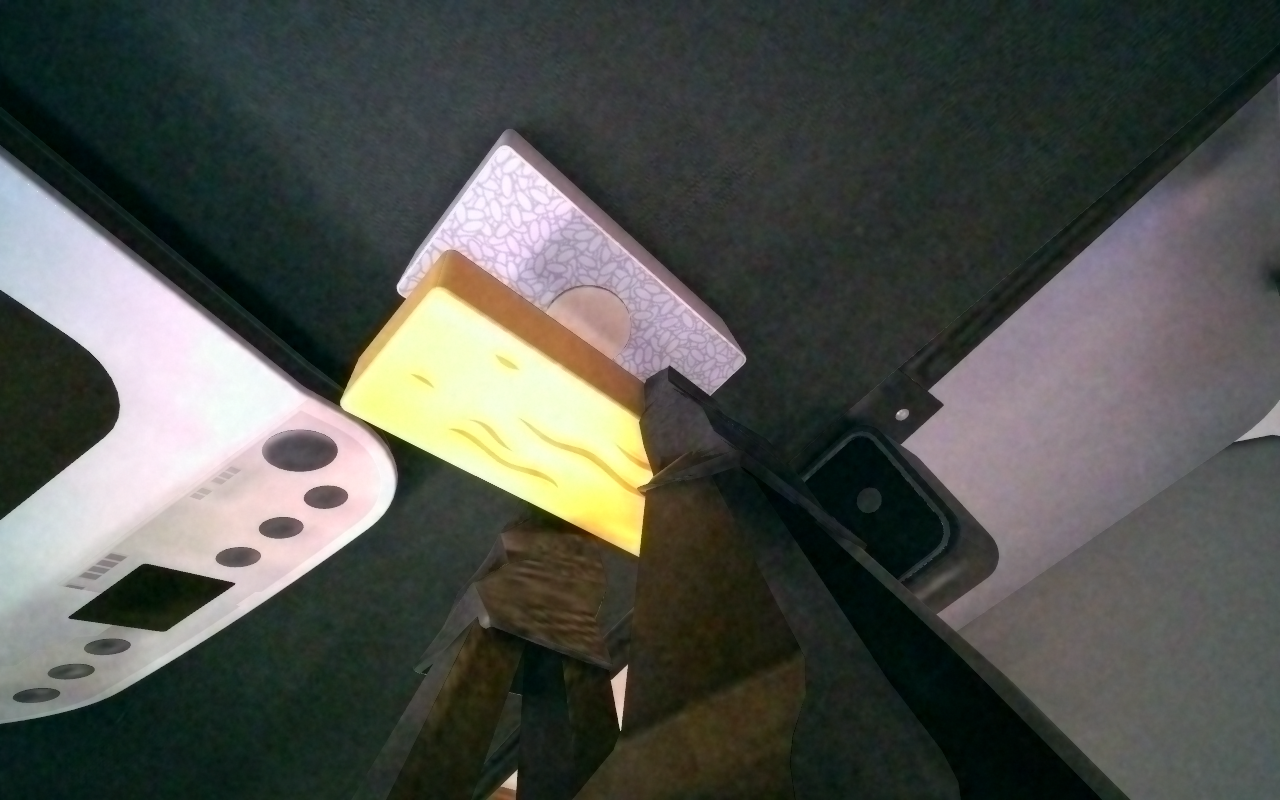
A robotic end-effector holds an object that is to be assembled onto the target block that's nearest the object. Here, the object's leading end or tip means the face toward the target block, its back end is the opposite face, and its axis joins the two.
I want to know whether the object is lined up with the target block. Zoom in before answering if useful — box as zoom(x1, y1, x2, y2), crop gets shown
zoom(280, 120, 850, 690)
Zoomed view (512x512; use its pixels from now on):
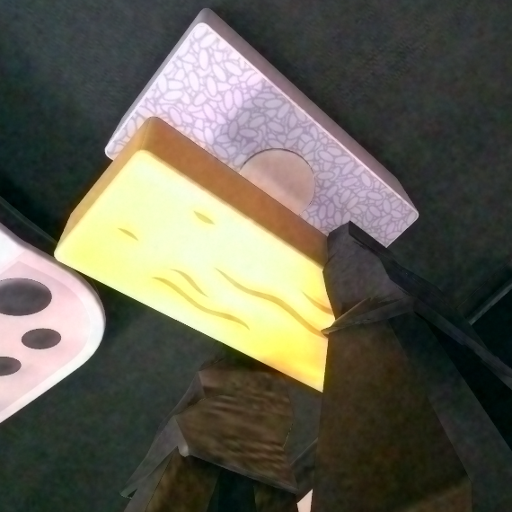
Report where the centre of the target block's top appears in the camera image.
(276, 187)
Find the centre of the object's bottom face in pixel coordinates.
(290, 279)
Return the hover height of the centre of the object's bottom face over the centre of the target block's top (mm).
31.9 mm
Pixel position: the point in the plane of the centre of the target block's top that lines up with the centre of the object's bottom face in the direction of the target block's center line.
(278, 202)
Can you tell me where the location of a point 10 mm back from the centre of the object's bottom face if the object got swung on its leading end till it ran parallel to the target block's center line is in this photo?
(295, 312)
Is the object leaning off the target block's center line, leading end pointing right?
yes
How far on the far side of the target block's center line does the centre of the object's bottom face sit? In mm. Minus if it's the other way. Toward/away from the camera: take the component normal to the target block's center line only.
+4.1
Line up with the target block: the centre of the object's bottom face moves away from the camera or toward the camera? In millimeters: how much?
toward, 4.1 mm
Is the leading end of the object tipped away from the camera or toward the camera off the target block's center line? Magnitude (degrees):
toward, 8°
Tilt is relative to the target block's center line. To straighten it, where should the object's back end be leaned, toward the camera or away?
It should be leaned toward the camera.
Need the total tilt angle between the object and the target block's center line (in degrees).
10°
